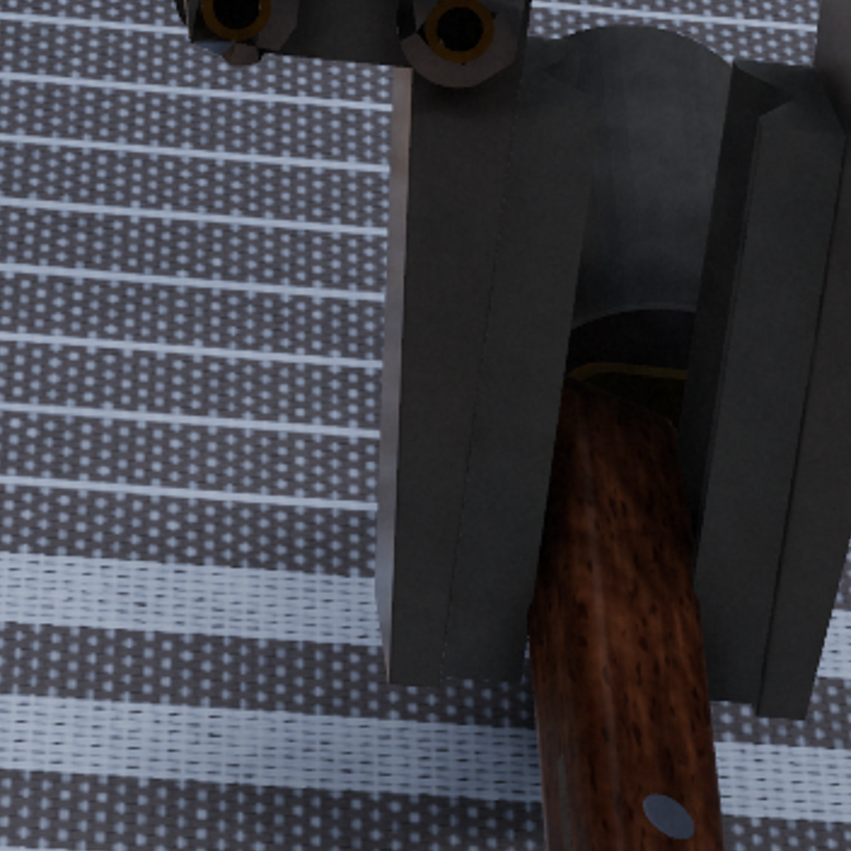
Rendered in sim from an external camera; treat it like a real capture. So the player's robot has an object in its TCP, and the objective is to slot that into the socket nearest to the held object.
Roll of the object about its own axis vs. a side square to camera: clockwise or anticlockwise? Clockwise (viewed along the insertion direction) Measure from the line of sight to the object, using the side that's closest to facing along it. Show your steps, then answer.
Across its leading end, its midline runs from (533, 393) to (655, 446)
Square to the camera, that would run from (523, 426) to (665, 413)
So it's rolled about 35° clockwise
Answer: clockwise

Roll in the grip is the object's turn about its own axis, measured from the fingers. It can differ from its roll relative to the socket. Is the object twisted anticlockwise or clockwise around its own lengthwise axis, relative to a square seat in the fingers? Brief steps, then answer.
Across its leading end, its midline runs from (533, 393) to (655, 446)
Square in the fingers, that would run from (524, 413) to (664, 426)
So it's rolled about 22° clockwise
Answer: clockwise

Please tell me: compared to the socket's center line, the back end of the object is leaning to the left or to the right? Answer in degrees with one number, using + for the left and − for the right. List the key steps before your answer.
Leading end at (594, 420)
50 mm back along its center line: (627, 762)
If it were straight, that would be at (626, 763)
The difference has a component of 1.0 px to the right
At about 11.29 px/mm, that's 1.0 / 11.29 = 0.1 mm
Its back end leans asin(0.1 / 50) = 0° that way
Answer: 0

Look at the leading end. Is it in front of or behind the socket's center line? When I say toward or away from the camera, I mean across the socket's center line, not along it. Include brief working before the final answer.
Leading end at (594, 420), socket at (650, 428)
Gap along the axis ≈ 0.0 mm
Pushed straight in, it lands at (594, 419)
Its miss has a component of 13.6 px toward the viewer
Scale that way ≈ 8.24 px/mm
Offset = 13.6 / 8.24 = 1.7 mm
Answer: in front

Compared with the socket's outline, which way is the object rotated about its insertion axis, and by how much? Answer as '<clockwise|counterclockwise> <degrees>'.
clockwise 21

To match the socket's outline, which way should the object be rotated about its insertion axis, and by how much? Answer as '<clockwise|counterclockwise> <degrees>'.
counterclockwise 21
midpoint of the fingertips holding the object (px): (590, 625)
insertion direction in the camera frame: [-0.05, -0.64, 0.77]
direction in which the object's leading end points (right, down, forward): [-0.06, -0.64, 0.77]
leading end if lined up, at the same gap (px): (650, 428)
